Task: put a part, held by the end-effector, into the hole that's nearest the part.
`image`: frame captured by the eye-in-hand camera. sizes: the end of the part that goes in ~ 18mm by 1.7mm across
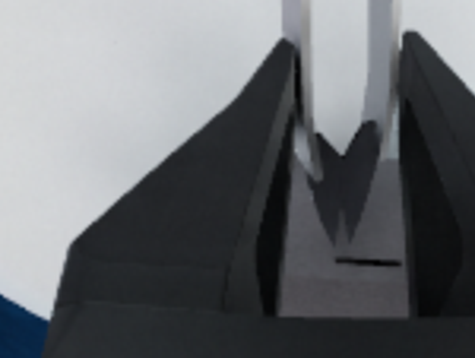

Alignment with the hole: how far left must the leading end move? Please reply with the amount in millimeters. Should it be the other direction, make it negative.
-7

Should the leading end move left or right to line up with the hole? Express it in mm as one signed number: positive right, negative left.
7

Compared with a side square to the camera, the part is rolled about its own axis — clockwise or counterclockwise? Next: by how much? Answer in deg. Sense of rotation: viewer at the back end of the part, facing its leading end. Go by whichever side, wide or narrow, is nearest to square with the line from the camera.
counterclockwise, 21 degrees

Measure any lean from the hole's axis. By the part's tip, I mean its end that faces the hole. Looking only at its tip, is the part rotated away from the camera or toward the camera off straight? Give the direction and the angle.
Away from the camera, 3°

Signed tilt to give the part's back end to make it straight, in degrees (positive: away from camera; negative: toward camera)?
+3°

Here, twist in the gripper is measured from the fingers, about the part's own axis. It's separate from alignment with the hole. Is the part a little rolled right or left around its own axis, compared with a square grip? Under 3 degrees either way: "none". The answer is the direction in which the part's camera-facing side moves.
right

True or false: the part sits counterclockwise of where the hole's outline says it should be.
True.

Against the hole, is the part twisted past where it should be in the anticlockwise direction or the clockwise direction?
anticlockwise
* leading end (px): (341, 246)
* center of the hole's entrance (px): (367, 262)
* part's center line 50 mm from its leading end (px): (343, 91)
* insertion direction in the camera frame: [-0.01, 0.84, 0.55]
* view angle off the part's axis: 43 degrees
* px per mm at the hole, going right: 3.6
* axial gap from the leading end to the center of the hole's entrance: 6 mm
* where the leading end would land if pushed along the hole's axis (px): (341, 262)
